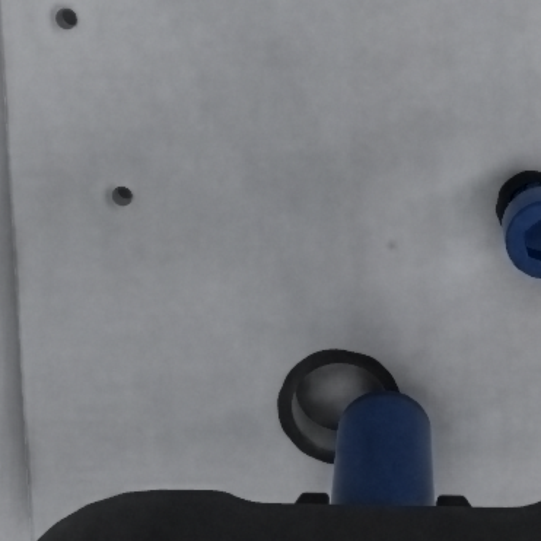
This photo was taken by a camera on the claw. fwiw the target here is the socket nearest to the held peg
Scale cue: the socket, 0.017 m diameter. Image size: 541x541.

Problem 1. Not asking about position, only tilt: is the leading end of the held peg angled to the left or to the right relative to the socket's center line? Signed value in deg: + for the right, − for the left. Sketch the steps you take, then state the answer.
Leading end at (384, 431)
20 mm back along its center line: (383, 492)
If it were straight, that would be at (383, 490)
The difference has a component of 0.0 px to the right
At about 6.4 px/mm, that's 0.0 / 6.4 = 0.0 mm
Its back end leans asin(0.0 / 20) = 0° that way
Answer: 0

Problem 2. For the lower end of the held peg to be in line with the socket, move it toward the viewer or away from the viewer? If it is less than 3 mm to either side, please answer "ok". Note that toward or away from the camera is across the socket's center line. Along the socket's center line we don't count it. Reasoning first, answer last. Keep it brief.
Leading end at (384, 431), socket at (340, 408)
Gap along the axis ≈ 5.3 mm
Pushed straight in, it lands at (384, 417)
Its miss has a component of 6.6 px away from the viewer
Scale that way ≈ 5.19 px/mm
Offset = 6.6 / 5.19 = 1.3 mm
Answer: ok

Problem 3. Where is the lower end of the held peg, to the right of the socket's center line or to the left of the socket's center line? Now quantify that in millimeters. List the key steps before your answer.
Leading end at (384, 431), socket at (340, 408)
Gap along the axis ≈ 5.3 mm
Pushed straight in, it lands at (384, 417)
Its miss has a component of 44.7 px to the right
Scale that way ≈ 5.71 px/mm
Offset = 44.7 / 5.71 = 7.8 mm
Answer: right, 7.8 mm
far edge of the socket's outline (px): (338, 452)
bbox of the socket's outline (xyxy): [292, 363, 389, 452]
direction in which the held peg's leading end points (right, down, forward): [-0.02, -0.30, 0.95]
